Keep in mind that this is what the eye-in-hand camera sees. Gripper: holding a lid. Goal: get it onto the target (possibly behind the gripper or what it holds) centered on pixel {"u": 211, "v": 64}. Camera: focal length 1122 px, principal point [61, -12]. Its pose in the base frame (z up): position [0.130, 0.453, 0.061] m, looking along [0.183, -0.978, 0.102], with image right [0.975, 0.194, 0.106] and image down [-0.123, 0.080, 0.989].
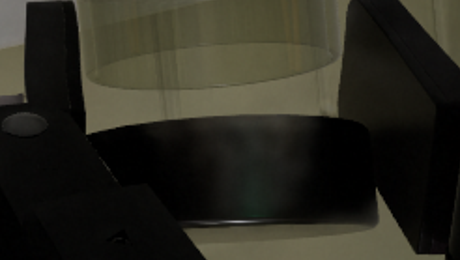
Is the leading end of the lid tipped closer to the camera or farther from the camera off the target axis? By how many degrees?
Farther, 22 deg
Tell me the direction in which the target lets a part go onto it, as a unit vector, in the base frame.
[0.00, 0.00, -1.00]
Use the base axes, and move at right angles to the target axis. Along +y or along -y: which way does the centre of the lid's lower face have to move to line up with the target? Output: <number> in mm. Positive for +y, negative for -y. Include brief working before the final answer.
Move right ≈ 0.4 mm, along [0.95, 0.31, 0.00]
Move farther from the camera ≈ 4.4 mm, along [0.31, -0.95, 0.00]
y: 0.4 × 0.31 + 4.4 × -0.95 = -4.1 mm
Final answer: -4.1
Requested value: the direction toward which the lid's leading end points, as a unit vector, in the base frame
[0.13, -0.35, -0.93]
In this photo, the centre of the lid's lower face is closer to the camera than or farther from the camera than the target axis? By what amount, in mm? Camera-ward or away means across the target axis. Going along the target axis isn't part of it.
Closer, 4.4 mm
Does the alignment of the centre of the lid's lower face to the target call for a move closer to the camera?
No
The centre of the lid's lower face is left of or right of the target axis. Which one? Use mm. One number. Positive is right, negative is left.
-0.4
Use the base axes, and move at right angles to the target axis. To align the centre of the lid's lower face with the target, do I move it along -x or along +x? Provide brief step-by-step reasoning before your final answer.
Move right ≈ 0.4 mm, along [0.95, 0.31, 0.00]
Move farther from the camera ≈ 4.4 mm, along [0.31, -0.95, 0.00]
x: 0.4 × 0.95 + 4.4 × 0.31 = 1.7 mm
Final answer: +x
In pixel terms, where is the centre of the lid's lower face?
[215, 138]
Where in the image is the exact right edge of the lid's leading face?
[367, 129]
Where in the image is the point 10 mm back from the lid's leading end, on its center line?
[220, 207]
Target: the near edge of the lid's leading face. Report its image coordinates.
[214, 114]
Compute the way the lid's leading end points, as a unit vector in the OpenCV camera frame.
[-0.04, -0.96, 0.27]
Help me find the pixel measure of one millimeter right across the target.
6.7
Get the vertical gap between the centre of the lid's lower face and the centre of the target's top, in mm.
10.1 mm
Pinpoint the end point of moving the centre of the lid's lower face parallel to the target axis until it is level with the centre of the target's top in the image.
[209, 70]
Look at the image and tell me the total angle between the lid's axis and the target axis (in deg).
22 deg
